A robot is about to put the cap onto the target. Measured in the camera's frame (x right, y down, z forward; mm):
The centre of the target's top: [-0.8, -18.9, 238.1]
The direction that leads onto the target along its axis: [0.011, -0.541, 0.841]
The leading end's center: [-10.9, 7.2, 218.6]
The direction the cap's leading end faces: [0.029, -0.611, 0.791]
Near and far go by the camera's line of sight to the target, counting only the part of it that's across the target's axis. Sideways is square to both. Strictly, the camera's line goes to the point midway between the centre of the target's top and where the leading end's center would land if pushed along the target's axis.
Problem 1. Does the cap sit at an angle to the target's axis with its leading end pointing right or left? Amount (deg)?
1° right
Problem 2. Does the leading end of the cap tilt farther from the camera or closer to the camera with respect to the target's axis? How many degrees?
5° closer
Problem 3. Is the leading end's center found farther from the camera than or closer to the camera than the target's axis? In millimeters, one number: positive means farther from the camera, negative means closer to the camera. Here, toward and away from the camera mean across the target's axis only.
12.0
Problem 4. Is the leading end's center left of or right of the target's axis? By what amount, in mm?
9.1 mm left
